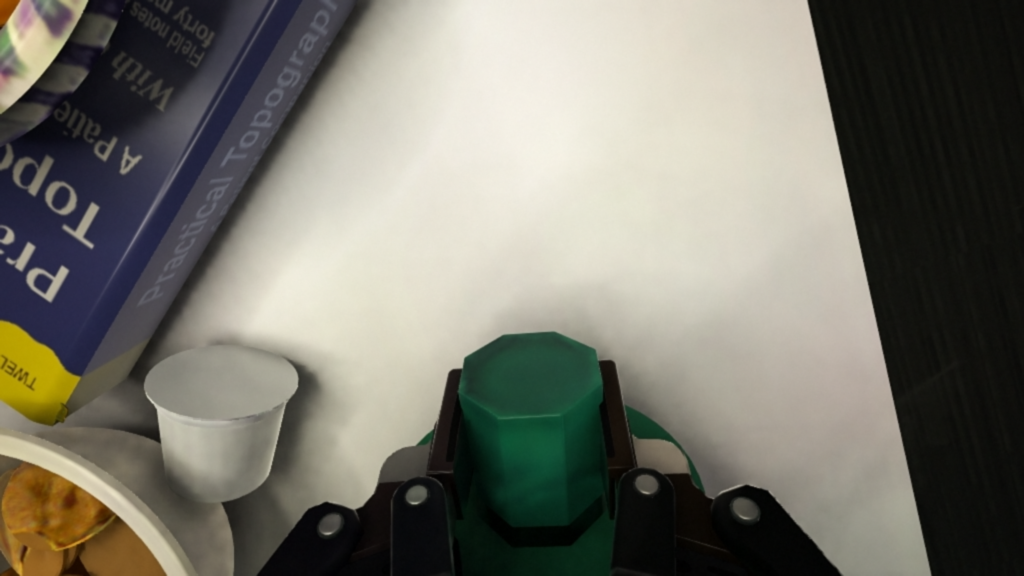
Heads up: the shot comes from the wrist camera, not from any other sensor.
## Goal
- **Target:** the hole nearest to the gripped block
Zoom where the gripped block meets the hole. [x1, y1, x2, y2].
[400, 286, 690, 576]
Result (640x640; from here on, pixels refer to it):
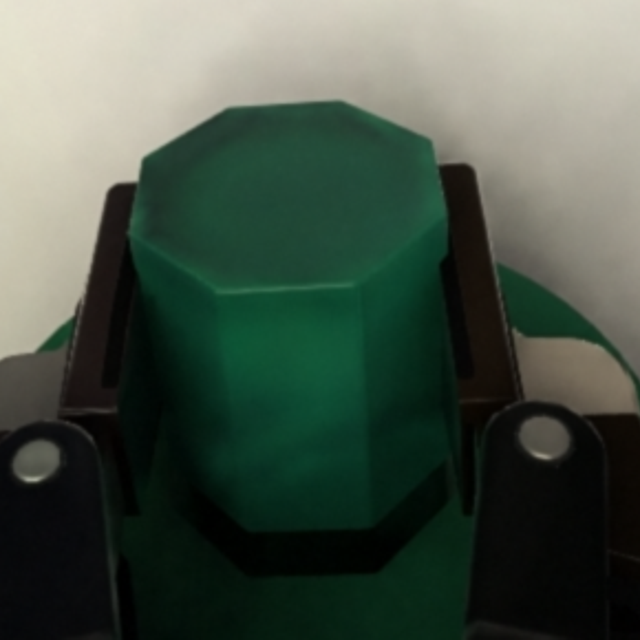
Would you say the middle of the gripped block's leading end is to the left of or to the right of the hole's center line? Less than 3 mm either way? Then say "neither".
neither
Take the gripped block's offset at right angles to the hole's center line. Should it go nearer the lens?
Yes
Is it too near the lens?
No
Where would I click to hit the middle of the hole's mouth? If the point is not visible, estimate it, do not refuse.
[308, 449]
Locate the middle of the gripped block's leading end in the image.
[307, 416]
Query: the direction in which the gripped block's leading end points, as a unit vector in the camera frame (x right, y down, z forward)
[0.10, 0.89, 0.45]
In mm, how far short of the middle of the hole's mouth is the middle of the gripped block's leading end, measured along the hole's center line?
3.0 mm
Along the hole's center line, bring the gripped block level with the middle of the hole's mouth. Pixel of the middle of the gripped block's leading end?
[309, 432]
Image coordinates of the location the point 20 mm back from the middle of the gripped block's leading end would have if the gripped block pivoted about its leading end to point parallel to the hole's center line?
[295, 305]
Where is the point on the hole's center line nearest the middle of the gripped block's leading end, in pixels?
[306, 433]
